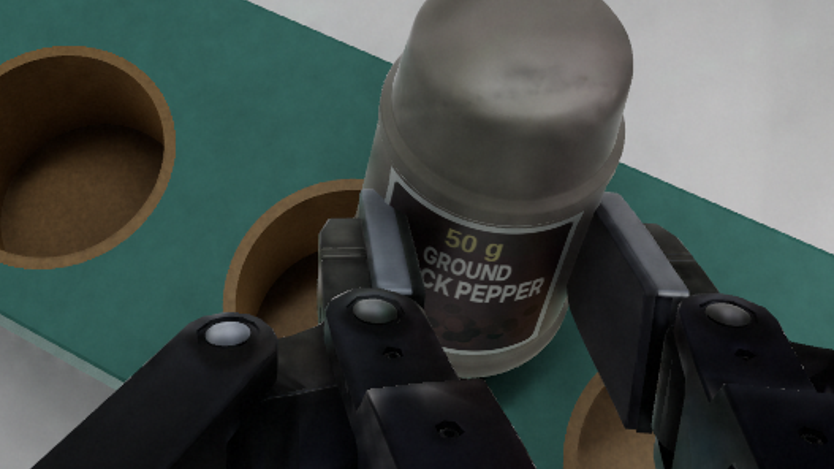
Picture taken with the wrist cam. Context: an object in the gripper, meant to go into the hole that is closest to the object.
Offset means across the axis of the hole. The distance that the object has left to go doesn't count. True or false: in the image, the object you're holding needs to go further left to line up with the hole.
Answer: True
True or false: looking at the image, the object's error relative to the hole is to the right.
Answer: True
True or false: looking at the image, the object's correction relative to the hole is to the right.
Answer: False
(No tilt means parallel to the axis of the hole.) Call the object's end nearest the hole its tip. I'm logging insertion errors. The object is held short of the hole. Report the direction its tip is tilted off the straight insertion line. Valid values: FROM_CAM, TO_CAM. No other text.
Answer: TO_CAM
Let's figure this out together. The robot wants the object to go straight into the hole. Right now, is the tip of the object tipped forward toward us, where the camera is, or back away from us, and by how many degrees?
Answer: Forward toward us, 13 degrees.
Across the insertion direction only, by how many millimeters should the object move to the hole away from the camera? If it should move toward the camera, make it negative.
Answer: -6.6 mm
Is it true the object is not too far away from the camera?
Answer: No
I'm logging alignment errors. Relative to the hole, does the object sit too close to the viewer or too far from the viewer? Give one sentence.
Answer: It sits too far from the viewer.
